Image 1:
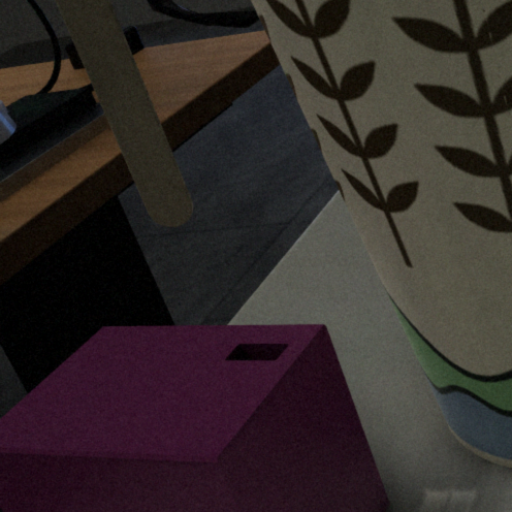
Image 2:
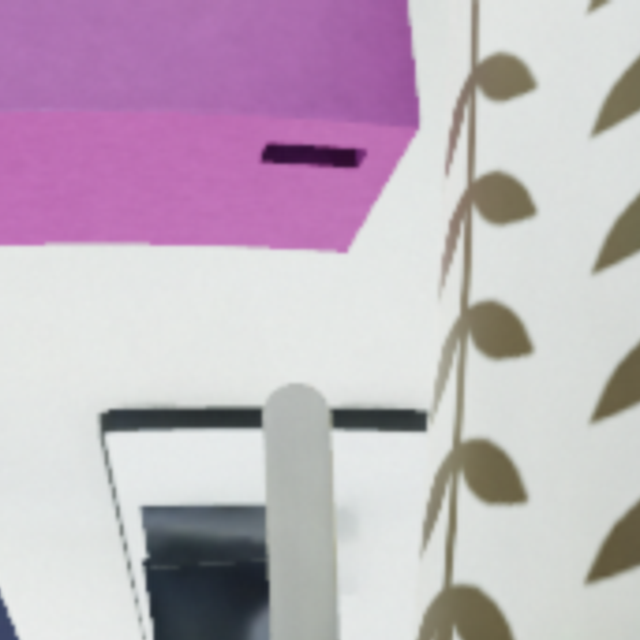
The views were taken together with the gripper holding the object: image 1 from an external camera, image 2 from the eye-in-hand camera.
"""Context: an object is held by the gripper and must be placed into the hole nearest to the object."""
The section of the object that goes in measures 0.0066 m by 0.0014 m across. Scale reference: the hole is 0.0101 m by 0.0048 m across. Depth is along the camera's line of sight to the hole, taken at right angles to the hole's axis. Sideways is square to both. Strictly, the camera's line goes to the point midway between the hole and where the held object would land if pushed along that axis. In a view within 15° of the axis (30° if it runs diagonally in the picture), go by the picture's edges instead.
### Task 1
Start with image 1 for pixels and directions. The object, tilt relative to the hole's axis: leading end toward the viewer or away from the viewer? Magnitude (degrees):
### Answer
0°

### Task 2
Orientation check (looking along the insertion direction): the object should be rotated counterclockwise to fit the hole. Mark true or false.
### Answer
False

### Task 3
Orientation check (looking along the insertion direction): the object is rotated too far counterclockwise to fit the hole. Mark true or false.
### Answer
True
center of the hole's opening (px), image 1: (256, 352)
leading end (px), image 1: (178, 225)
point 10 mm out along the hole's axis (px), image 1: (236, 301)
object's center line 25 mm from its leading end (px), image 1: (111, 68)
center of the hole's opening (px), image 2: (313, 155)
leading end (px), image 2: (294, 384)
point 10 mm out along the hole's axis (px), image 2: (319, 239)
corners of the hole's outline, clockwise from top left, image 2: (266, 142), (369, 149), (358, 169), (258, 162)
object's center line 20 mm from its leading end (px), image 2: (302, 573)
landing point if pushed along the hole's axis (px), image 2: (281, 164)
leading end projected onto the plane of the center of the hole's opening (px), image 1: (235, 360)
